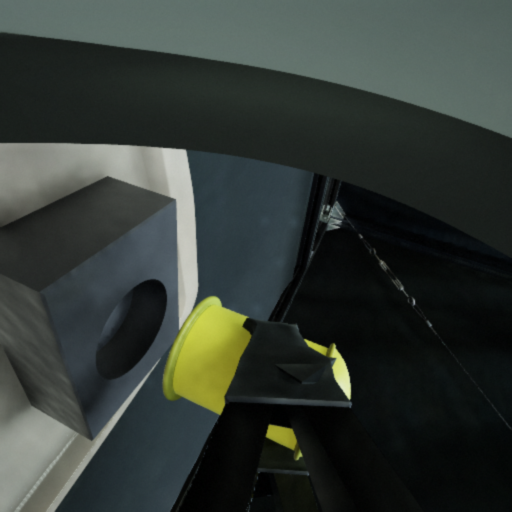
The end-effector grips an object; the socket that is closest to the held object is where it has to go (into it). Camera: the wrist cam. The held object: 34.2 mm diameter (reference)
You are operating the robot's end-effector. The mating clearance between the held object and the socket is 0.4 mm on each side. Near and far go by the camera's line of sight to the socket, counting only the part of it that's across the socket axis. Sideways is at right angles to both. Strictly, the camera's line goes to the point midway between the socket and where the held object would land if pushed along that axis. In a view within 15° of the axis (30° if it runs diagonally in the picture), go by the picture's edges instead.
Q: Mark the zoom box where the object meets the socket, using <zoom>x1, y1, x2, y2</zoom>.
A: <zoom>40, 230, 250, 440</zoom>
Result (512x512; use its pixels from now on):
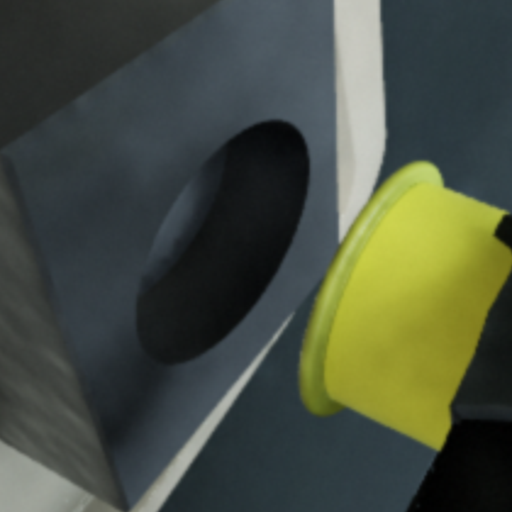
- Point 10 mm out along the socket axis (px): (294, 268)
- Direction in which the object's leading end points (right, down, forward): [-0.91, -0.31, 0.26]
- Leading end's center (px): (374, 282)
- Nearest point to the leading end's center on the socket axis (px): (365, 301)
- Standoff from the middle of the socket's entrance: 0.0211 m
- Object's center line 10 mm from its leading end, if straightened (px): (441, 313)
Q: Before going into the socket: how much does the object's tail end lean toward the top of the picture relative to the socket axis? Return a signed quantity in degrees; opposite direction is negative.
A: 1
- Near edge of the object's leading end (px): (329, 260)
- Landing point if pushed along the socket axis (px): (241, 222)
